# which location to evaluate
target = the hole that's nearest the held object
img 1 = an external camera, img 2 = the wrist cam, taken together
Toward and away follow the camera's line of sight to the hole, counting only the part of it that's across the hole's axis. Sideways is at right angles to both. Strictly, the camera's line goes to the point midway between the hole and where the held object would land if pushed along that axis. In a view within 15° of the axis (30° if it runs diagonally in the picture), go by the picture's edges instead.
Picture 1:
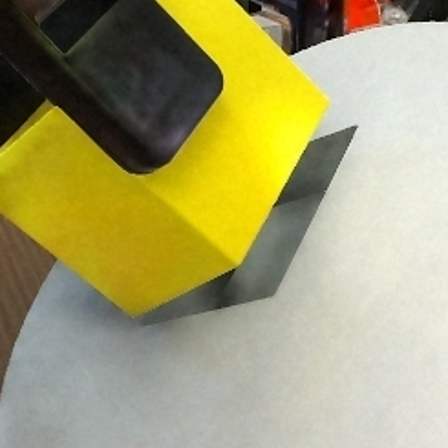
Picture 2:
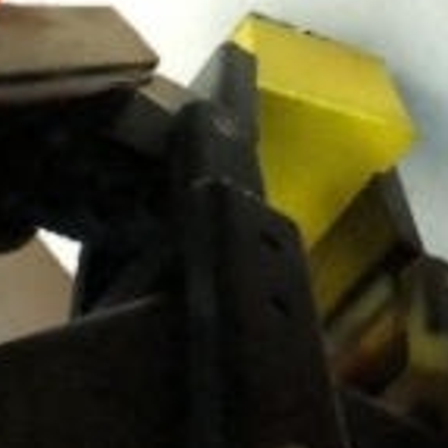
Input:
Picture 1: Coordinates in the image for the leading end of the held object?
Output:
(235, 206)
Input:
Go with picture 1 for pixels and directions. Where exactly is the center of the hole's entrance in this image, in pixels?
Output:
(252, 221)
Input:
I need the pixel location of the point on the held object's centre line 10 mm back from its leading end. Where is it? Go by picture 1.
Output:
(198, 171)
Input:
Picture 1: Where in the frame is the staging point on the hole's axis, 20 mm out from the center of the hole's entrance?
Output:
(193, 150)
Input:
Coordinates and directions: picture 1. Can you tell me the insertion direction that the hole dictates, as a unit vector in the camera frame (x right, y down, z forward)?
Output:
[0.53, 0.72, 0.44]
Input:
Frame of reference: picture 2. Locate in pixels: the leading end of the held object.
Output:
(255, 107)
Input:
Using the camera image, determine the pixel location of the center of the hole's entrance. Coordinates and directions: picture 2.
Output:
(259, 107)
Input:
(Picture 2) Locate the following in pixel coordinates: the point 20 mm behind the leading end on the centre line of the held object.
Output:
(258, 149)
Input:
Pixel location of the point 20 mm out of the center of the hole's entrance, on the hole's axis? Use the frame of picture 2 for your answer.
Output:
(244, 135)
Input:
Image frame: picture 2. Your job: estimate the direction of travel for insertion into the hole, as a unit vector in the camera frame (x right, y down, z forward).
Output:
[0.19, -0.25, 0.95]
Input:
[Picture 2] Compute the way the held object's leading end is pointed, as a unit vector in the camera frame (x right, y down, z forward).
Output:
[0.03, -0.37, 0.93]
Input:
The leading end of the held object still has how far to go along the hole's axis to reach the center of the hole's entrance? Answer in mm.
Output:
6 mm
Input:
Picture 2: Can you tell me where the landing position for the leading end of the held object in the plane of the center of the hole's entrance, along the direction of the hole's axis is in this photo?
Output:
(259, 100)
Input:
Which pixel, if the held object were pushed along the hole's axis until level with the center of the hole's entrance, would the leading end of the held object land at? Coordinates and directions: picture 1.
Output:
(253, 227)
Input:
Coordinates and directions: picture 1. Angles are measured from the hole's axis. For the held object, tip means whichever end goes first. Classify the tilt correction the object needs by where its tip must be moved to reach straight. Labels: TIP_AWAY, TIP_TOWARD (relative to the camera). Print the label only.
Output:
TIP_AWAY
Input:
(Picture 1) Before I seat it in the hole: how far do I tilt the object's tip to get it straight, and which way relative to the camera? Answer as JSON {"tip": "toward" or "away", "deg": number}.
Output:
{"tip": "away", "deg": 10}
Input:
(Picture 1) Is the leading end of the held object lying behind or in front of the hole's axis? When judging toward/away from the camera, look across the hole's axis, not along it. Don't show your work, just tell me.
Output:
In front
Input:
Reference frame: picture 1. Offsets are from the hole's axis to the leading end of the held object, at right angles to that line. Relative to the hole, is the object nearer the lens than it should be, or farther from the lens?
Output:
Nearer
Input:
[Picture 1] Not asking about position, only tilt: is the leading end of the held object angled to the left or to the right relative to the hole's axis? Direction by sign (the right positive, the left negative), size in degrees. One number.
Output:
6
